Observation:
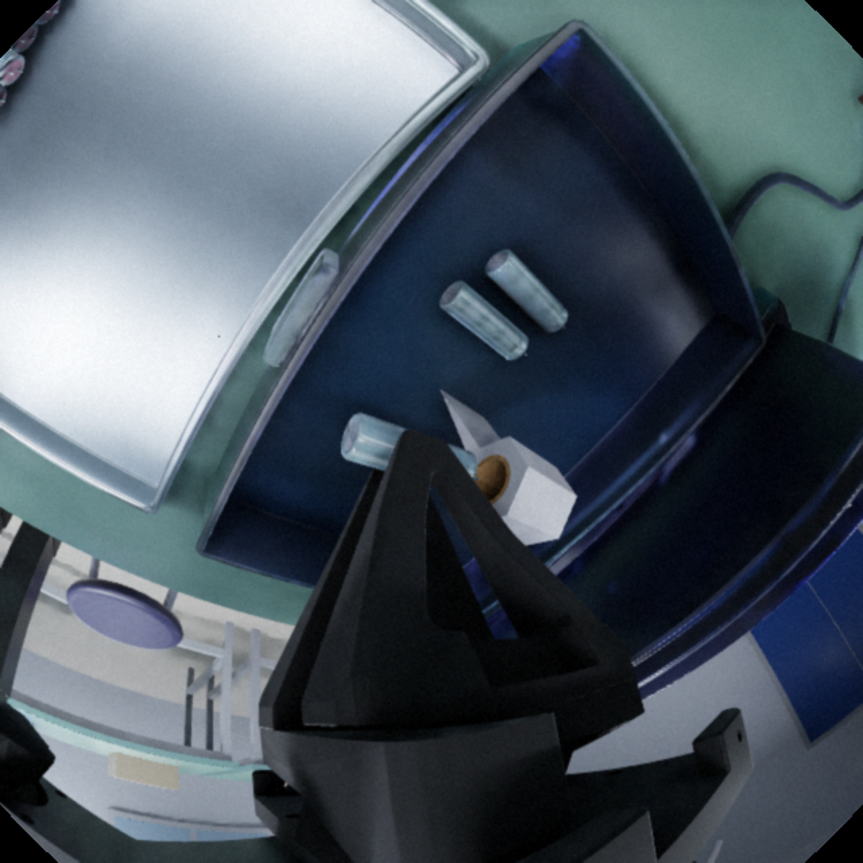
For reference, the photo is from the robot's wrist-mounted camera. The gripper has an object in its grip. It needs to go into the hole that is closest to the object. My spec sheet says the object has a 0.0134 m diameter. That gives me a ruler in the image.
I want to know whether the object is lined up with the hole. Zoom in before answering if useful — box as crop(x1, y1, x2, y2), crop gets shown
crop(310, 340, 540, 570)
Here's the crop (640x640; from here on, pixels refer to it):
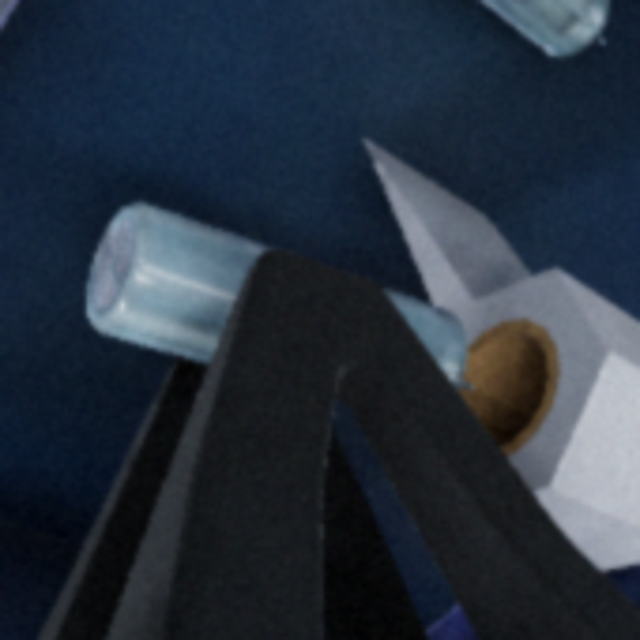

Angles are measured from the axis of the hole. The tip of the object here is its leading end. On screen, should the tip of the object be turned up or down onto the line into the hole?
down

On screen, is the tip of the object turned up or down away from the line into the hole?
up

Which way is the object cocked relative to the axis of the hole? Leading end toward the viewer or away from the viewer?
toward

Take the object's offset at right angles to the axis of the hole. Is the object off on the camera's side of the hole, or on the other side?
the other side

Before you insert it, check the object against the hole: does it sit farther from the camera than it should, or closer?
Farther

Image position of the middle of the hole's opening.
[498, 390]

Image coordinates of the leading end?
[462, 375]

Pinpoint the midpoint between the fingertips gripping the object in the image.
[278, 314]

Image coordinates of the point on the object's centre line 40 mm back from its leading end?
[153, 278]

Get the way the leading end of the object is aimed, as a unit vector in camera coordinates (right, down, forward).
[0.82, 0.30, 0.48]

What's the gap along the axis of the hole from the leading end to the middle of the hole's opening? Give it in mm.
4.5 mm

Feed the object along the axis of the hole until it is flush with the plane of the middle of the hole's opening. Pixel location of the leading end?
[487, 388]
